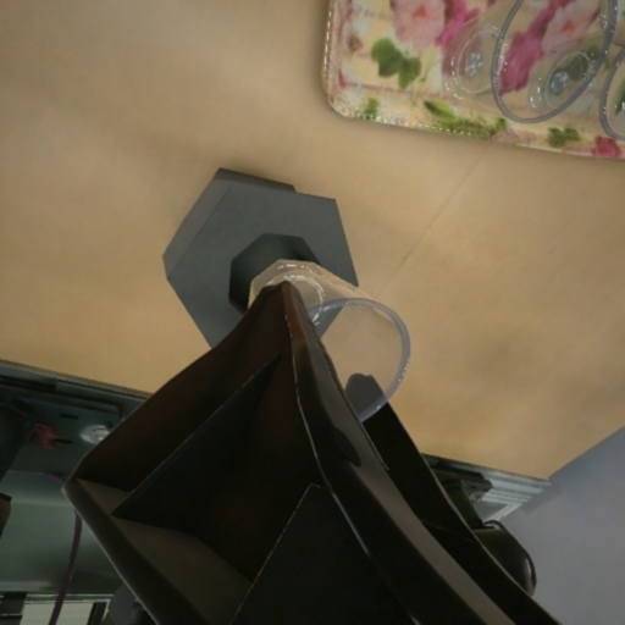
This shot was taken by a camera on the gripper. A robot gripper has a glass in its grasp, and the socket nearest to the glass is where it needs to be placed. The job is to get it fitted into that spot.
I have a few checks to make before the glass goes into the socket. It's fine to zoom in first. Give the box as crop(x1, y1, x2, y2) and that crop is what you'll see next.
crop(190, 140, 430, 380)
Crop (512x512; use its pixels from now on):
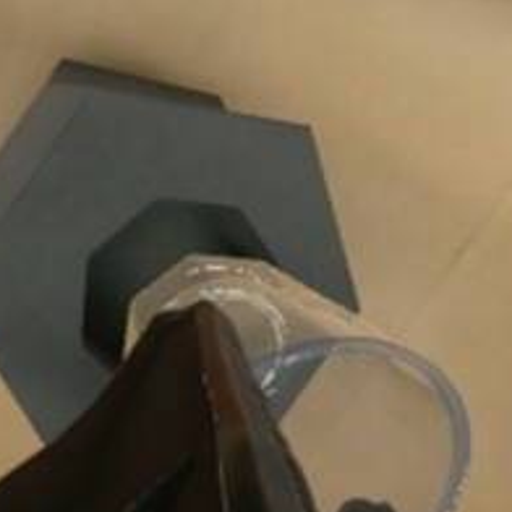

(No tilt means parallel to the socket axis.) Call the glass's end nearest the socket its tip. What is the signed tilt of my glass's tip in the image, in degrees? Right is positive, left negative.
7°

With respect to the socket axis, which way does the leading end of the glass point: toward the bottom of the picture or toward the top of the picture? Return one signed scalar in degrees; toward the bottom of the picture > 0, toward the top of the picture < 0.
-4

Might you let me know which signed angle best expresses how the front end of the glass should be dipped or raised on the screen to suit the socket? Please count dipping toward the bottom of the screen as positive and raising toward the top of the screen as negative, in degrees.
+4°

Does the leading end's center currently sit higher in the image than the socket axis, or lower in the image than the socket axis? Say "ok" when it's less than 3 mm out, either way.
lower

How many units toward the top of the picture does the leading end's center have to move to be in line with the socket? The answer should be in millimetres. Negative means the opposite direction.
7.5

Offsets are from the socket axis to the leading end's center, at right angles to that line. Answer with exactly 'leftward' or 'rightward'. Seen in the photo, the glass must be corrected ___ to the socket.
leftward

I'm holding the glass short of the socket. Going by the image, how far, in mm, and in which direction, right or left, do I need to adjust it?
4.0 mm, left

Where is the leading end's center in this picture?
(211, 337)

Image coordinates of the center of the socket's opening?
(186, 304)

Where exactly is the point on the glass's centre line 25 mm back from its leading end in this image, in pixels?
(239, 380)

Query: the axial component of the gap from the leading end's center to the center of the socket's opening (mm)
7.2

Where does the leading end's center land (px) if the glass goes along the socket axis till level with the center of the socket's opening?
(201, 328)

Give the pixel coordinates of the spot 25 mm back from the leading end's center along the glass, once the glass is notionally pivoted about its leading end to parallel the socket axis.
(250, 371)
